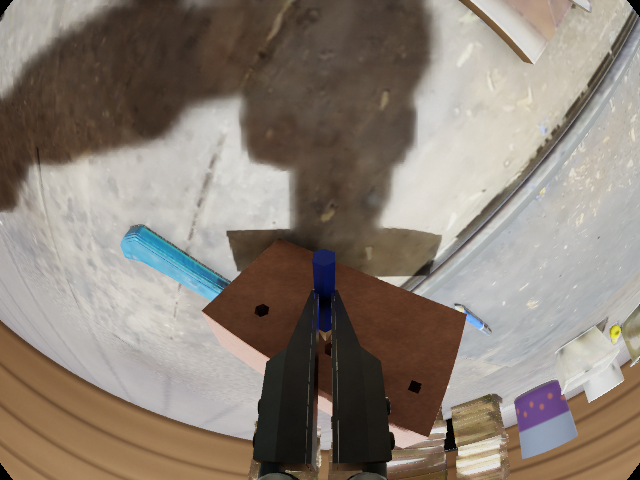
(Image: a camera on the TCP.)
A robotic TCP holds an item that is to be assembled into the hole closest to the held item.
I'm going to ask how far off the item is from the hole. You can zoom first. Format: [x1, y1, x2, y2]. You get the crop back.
[270, 280, 370, 380]
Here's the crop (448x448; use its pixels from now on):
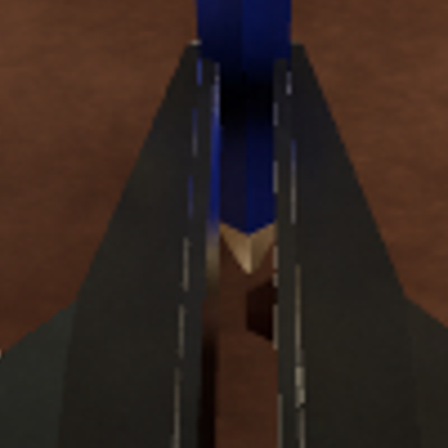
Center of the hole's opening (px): (280, 309)
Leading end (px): (250, 268)
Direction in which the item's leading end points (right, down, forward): [0.03, 0.77, 0.64]
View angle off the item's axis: 29 degrees
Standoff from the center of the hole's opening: 14 mm
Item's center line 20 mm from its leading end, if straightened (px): (253, 163)
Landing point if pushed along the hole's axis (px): (248, 325)
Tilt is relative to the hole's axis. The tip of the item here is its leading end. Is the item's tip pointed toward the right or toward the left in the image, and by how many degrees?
Toward the right, 2°
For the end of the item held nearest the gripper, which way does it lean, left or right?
left
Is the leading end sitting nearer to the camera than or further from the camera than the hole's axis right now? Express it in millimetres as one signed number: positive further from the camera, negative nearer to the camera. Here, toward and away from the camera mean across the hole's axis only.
-2
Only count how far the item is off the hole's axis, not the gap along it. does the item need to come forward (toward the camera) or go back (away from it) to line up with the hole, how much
back, 2 mm
